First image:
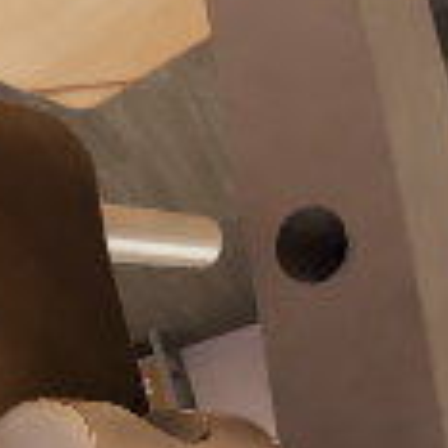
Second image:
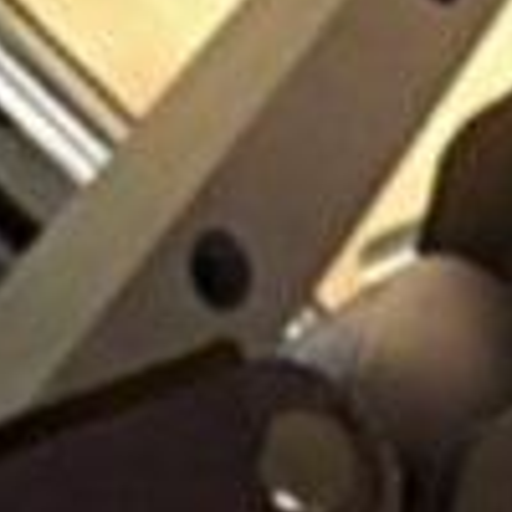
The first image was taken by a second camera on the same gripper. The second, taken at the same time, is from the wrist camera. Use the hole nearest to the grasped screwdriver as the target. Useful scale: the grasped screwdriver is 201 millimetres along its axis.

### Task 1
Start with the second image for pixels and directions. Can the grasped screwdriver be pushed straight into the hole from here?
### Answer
Not yet. Tilt the grasped screwdriver's back end 10.6° toward the bottom of the picture and 7.2° to the far side, pivoting on its leading end. Move the grasped screwdriver 2.1 mm toward the top of the picture and 1.7 mm to the far side. Then guide it straight in.
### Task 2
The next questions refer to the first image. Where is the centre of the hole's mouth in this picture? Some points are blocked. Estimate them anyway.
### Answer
[311, 244]
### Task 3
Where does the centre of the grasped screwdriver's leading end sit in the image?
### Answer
[206, 242]
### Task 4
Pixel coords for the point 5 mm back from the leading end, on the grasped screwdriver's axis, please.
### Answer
[164, 238]
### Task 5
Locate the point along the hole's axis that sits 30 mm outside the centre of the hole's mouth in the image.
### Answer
[145, 202]
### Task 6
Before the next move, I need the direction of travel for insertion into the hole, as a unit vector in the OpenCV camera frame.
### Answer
[0.66, 0.21, 0.72]
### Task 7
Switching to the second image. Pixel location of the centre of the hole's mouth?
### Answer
[220, 270]
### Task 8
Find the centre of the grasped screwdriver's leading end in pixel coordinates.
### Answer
[375, 264]
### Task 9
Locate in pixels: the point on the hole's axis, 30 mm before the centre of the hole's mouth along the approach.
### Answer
[448, 226]
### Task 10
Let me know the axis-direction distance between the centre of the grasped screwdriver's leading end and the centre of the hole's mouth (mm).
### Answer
22.3 mm
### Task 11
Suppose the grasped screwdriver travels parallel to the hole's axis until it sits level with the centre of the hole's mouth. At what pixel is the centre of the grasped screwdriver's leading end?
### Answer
[211, 293]
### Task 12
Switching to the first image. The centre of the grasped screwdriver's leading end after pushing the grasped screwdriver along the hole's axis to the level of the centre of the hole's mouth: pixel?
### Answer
[321, 268]
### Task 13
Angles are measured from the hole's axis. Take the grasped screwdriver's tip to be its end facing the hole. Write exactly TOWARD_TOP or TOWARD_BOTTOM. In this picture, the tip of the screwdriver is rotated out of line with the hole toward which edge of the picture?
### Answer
TOWARD_TOP
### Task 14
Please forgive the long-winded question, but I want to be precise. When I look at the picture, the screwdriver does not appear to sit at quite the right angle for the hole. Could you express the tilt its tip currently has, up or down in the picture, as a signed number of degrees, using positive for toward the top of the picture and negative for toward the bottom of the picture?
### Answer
+5.3°
